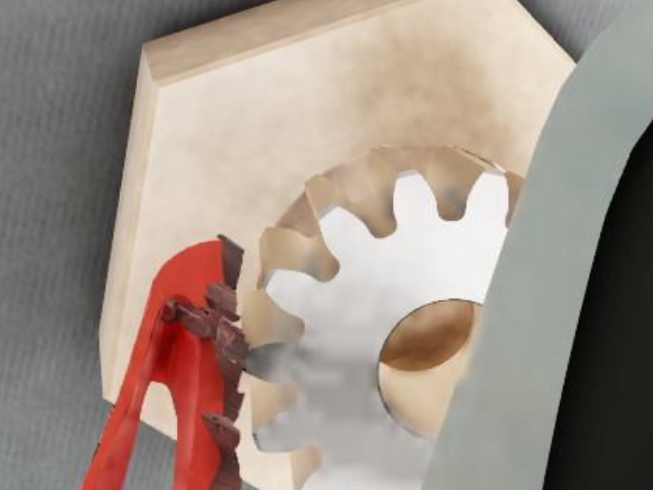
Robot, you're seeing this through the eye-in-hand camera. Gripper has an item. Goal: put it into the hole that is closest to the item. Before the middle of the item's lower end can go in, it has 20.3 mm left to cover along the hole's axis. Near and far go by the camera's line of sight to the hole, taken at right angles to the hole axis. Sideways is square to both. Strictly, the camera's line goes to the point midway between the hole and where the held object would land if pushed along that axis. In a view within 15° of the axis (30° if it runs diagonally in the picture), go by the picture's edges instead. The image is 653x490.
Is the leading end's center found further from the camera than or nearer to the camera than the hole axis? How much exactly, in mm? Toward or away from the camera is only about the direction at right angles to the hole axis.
Nearer, 7.5 mm

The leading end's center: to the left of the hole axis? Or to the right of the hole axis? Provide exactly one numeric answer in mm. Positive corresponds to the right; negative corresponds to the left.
-1.2

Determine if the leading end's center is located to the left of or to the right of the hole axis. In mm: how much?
Left, 1.2 mm

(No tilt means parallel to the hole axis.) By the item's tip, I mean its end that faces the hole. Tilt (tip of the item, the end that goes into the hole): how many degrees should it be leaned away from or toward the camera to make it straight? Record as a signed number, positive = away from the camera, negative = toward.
-15°

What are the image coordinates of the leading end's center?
(414, 313)

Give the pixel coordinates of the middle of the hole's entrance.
(407, 284)

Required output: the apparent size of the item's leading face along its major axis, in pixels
339 px

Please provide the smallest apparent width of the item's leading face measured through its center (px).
322 px

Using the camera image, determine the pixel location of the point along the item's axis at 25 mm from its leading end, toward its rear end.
(450, 370)

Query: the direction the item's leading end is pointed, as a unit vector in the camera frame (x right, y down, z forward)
[-0.21, -0.24, 0.95]

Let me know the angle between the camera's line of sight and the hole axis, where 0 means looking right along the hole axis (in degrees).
30°

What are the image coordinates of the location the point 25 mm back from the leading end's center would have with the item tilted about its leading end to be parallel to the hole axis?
(477, 417)

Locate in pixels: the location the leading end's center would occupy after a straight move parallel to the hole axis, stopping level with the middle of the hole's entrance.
(376, 249)
